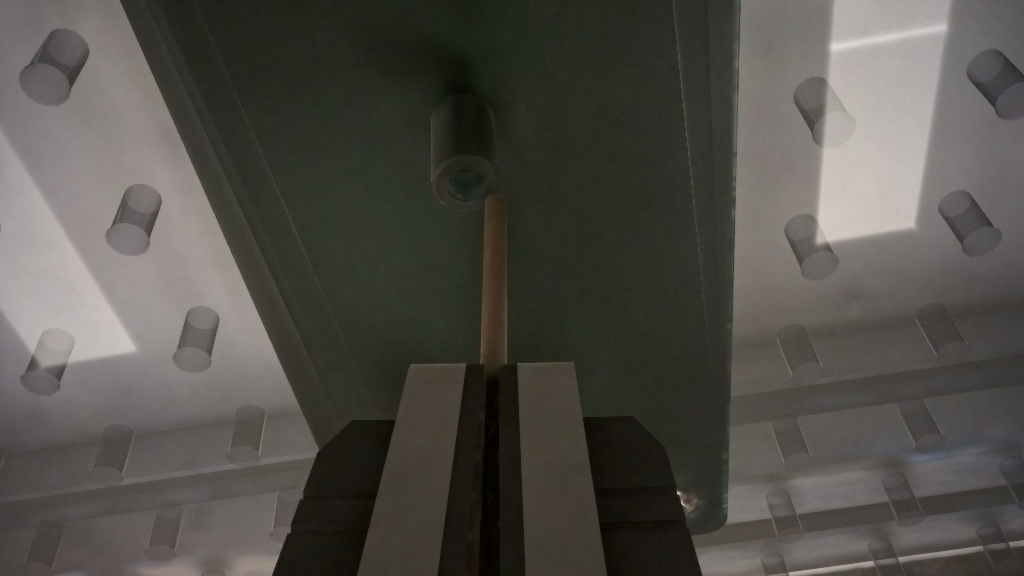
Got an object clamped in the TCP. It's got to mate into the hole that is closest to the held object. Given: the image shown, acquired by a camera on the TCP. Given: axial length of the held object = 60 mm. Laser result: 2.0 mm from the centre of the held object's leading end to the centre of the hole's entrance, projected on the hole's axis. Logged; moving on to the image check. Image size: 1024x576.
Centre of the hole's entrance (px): (466, 185)
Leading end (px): (495, 200)
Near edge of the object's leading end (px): (495, 191)
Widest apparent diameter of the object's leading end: 22 px
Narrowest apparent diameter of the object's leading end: 17 px
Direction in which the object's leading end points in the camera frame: [0.00, -0.67, 0.74]
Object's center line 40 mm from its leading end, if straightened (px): (523, 486)
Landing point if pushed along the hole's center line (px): (494, 190)
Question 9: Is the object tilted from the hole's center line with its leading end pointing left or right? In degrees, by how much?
Right, 4°
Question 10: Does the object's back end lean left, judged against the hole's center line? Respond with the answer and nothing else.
Yes
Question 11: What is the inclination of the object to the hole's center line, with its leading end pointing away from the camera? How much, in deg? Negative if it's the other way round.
-1
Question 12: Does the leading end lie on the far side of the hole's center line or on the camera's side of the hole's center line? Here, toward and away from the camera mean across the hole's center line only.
Far side
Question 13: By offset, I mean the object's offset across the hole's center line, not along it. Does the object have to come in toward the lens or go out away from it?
in
